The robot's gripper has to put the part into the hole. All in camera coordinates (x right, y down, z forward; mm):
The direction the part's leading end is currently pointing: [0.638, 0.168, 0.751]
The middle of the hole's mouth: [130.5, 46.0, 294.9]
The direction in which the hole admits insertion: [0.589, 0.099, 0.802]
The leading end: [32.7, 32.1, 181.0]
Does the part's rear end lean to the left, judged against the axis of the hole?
yes
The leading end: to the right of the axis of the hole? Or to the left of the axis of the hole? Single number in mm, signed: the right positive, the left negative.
-11.5
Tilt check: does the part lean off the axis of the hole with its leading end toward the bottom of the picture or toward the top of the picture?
down
